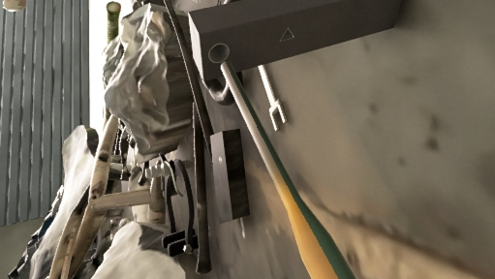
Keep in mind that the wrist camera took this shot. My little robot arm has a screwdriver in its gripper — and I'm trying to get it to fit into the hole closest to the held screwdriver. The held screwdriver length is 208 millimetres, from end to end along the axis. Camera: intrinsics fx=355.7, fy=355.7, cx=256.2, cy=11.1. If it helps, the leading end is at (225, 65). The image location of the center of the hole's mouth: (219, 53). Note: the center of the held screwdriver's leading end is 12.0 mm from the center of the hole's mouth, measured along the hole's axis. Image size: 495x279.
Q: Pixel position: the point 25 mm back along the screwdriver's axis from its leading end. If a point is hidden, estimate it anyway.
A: (252, 116)
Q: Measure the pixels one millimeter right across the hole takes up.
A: 2.6
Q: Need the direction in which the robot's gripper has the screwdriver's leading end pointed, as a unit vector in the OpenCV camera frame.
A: [-0.40, -0.51, 0.76]
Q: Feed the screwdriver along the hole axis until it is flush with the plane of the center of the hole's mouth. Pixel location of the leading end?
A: (215, 45)
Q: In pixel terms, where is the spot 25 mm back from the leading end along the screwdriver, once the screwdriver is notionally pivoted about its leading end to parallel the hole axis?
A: (251, 116)
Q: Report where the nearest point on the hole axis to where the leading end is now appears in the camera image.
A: (229, 72)
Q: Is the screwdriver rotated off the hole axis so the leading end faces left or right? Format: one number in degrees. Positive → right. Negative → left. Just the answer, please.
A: 0
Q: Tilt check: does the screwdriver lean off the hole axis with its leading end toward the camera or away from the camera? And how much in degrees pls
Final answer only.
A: 0°
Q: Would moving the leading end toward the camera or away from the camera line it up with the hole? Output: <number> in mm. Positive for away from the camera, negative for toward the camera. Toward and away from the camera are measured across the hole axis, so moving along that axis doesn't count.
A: +4.4
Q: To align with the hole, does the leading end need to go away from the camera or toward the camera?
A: Away
